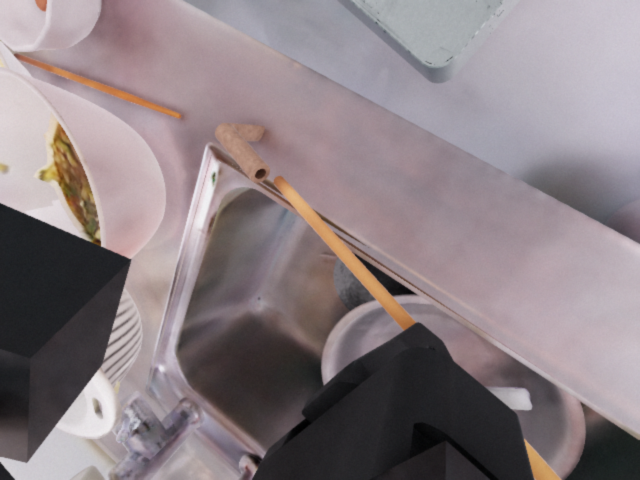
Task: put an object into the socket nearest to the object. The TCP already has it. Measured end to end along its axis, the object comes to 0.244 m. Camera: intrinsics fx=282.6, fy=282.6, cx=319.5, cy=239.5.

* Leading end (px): [277, 179]
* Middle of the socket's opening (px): [260, 173]
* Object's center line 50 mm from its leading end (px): [327, 235]
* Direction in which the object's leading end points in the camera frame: [-0.61, -0.69, 0.38]
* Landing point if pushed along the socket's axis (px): [268, 169]

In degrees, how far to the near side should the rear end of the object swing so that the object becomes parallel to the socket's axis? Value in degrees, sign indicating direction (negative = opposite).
0

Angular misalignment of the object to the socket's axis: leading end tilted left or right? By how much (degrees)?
0°
